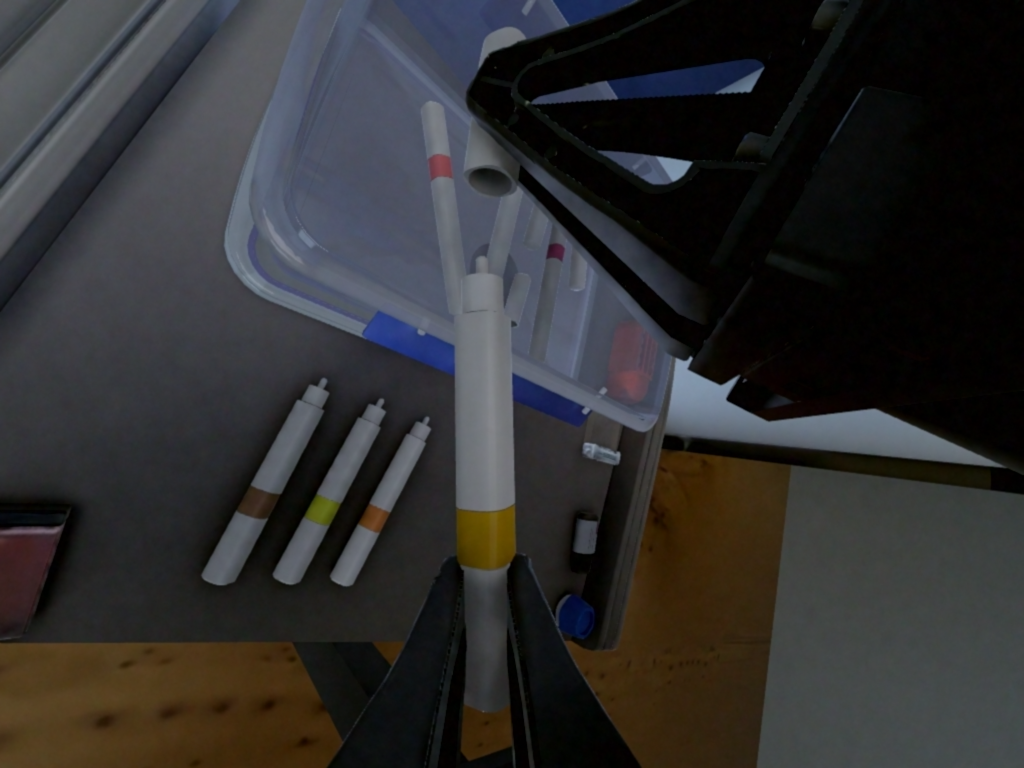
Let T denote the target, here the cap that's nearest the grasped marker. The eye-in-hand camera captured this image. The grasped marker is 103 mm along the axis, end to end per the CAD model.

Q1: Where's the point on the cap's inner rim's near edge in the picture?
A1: (492,168)

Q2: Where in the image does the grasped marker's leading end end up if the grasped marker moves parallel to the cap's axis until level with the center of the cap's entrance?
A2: (491,184)

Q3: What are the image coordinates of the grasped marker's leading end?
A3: (481,256)

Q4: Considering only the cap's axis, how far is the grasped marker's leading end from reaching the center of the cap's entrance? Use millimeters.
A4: 19.0 mm

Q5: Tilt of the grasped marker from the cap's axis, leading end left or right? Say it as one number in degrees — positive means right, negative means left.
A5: -8

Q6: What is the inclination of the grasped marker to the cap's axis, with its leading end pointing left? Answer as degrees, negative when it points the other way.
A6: 8

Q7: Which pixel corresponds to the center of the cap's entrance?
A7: (490,182)

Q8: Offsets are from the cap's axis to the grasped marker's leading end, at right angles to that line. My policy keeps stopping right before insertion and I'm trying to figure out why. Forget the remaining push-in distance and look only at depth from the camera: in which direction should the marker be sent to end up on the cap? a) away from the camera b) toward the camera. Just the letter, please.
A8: b

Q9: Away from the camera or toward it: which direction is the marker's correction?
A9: Toward the camera.

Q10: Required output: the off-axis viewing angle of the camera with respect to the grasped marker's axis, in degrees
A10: 67°

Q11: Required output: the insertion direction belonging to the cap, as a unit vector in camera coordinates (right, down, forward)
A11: [0.12, -0.99, 0.10]

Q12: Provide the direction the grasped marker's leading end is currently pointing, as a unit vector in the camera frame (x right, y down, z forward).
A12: [-0.02, -1.00, 0.08]
